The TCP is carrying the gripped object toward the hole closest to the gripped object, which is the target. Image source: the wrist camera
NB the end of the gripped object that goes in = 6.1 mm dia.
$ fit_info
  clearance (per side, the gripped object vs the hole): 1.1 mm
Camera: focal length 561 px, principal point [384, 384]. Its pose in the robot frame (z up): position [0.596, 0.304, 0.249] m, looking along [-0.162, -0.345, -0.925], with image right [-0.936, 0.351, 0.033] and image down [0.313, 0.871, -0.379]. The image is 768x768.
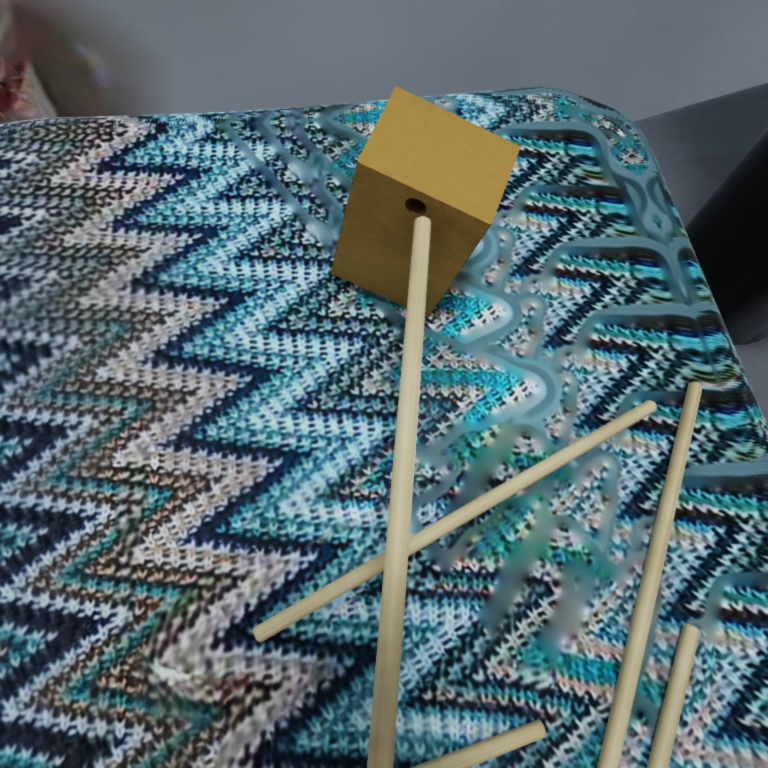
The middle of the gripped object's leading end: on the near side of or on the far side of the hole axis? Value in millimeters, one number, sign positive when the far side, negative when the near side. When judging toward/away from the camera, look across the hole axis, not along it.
-3.2

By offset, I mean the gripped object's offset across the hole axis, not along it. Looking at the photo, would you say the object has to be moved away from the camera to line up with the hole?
Yes

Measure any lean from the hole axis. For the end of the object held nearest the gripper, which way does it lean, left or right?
right

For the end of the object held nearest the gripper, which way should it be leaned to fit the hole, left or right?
left

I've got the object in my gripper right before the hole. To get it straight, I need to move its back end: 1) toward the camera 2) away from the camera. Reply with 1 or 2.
2

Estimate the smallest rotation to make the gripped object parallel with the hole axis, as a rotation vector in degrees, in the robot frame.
[-1, 1, -15]

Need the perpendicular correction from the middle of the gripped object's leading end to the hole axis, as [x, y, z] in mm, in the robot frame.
[3.6, -3.2, -2.3]

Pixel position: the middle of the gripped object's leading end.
[423, 219]

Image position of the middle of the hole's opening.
[415, 206]

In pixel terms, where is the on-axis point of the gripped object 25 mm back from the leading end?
[418, 278]

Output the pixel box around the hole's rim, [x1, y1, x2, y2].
[405, 198, 426, 215]

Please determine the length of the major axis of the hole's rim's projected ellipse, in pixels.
23

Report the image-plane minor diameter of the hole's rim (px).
15

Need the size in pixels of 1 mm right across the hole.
2.7

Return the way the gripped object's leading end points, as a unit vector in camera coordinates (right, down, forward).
[0.09, -0.91, 0.40]

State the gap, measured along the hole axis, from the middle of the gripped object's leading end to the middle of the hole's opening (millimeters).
6.5

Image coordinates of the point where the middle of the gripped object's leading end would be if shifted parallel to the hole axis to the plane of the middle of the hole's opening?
[428, 206]
